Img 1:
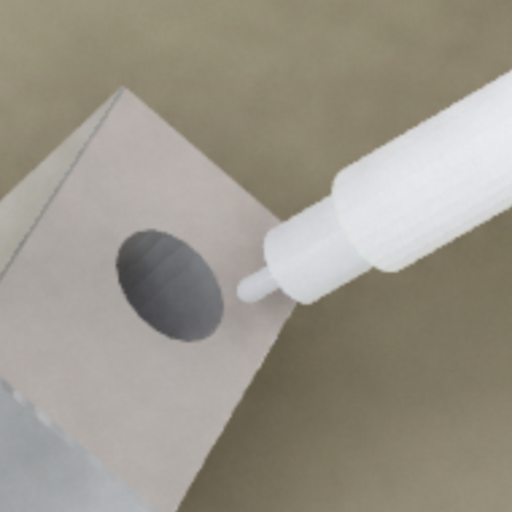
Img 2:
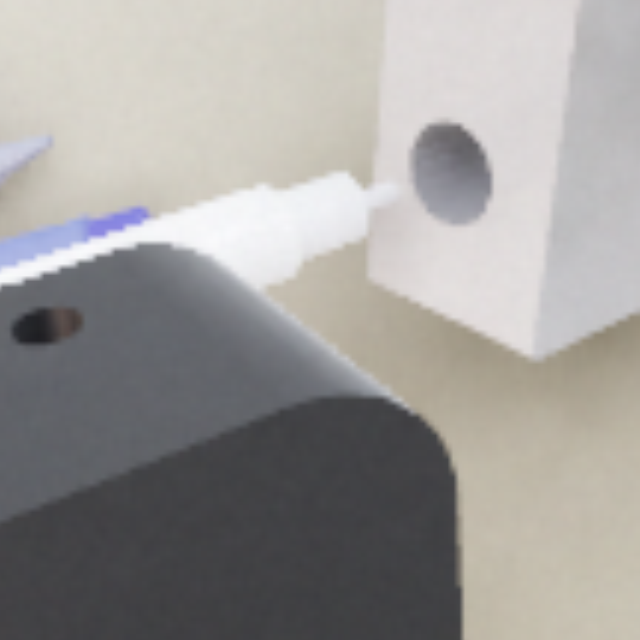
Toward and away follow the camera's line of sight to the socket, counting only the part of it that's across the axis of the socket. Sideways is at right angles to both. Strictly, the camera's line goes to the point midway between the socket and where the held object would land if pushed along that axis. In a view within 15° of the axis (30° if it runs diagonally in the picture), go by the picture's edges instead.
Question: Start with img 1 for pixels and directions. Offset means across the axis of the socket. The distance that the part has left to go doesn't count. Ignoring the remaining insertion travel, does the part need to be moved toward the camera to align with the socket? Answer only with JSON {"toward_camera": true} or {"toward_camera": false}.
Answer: {"toward_camera": true}

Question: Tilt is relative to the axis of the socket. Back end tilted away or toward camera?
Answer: away

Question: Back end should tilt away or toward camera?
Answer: toward

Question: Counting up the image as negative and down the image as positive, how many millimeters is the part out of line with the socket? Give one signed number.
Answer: +5.6 mm

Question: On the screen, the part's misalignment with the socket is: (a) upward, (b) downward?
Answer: (b) downward

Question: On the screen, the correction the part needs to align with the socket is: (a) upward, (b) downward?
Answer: (a) upward

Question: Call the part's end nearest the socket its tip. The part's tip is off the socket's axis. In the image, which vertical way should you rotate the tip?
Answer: Down
